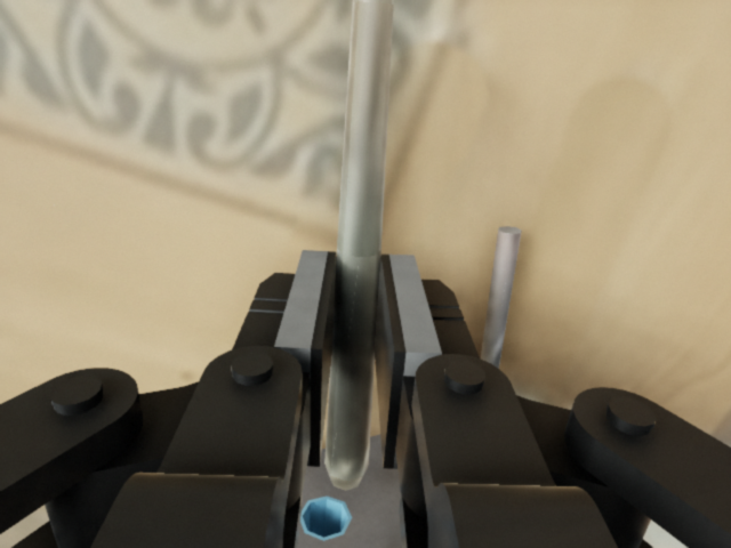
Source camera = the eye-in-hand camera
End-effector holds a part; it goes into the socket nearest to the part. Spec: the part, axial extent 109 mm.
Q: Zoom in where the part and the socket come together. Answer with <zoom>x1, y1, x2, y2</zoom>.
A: <zoom>240, 318, 470, 548</zoom>
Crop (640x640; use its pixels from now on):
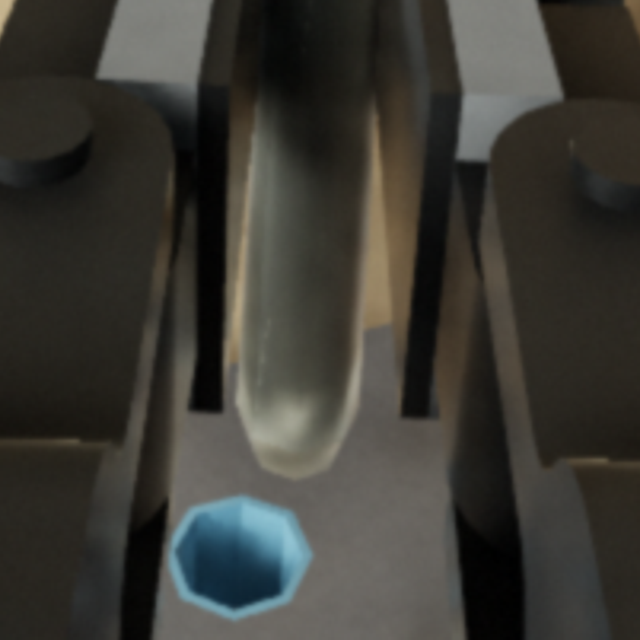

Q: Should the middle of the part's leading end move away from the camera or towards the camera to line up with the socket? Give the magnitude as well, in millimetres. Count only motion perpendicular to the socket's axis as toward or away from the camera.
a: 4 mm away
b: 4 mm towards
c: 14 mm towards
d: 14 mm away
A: b

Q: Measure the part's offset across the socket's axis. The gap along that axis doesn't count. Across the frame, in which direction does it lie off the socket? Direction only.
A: right

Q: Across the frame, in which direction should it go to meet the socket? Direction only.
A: left

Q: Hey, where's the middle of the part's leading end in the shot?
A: (295, 443)

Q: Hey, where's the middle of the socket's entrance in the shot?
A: (238, 553)

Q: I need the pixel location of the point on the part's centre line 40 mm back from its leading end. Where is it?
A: (318, 52)

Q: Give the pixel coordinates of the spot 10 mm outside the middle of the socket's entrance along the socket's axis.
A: (242, 469)

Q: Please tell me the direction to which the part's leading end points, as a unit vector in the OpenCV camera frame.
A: [-0.06, 0.91, 0.41]

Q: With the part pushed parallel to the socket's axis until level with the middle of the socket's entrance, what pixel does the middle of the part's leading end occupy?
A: (290, 514)
